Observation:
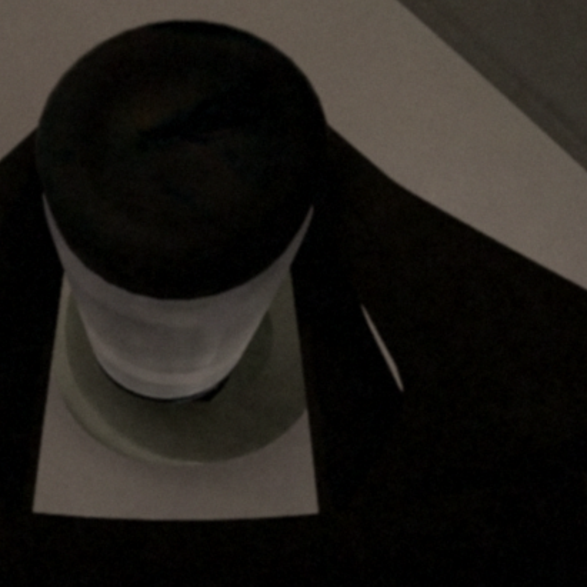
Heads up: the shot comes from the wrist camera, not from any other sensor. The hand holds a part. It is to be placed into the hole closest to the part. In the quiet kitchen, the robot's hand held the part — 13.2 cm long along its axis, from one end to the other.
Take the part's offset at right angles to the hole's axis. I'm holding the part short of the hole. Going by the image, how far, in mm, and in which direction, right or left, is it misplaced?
13 mm, left
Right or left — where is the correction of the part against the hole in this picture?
Right
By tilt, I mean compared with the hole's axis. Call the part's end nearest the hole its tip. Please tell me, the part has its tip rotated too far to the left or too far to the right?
Too far to the right.
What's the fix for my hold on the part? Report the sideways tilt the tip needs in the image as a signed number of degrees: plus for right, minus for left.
-15°
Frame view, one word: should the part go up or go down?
up
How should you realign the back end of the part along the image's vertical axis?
Tilt it up
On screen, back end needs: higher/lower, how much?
Higher, 2°
